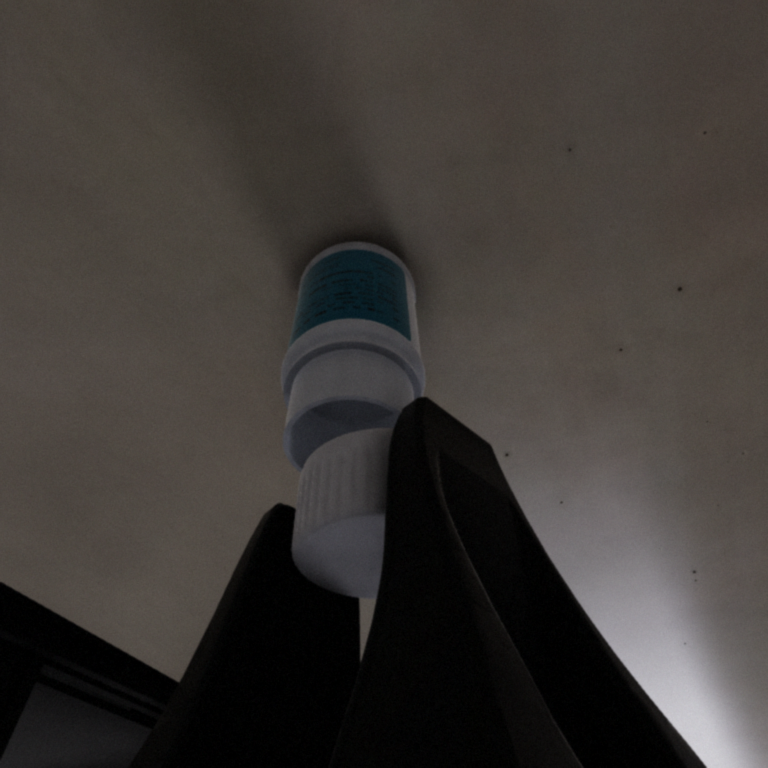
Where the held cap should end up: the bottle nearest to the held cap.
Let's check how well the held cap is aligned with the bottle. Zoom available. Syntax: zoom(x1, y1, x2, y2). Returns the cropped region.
zoom(160, 280, 520, 640)
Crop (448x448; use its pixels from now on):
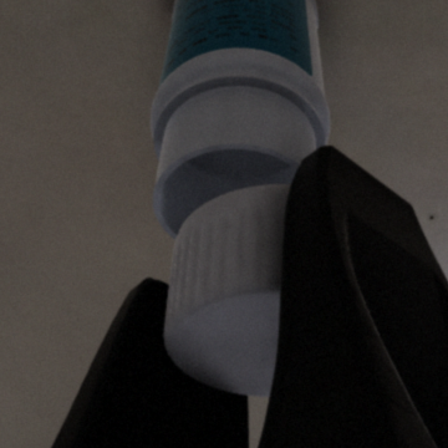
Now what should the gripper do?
Tilt the held cap's back end 4° toward the viewer, pivoting on its leading end. Shift the held cap 7.6 mm to the left. Then push it straight on.
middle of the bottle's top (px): (237, 206)
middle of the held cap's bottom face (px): (279, 251)
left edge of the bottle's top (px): (152, 205)
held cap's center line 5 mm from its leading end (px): (279, 276)
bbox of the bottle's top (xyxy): [153, 143, 320, 259]
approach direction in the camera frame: [-0.02, -0.65, 0.76]
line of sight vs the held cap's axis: 55°
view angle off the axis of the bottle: 47°
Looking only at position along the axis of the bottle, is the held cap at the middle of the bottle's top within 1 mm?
no
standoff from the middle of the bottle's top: 10.5 mm
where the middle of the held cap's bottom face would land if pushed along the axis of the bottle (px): (278, 206)
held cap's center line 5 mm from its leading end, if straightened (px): (280, 275)
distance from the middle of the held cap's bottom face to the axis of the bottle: 7.6 mm
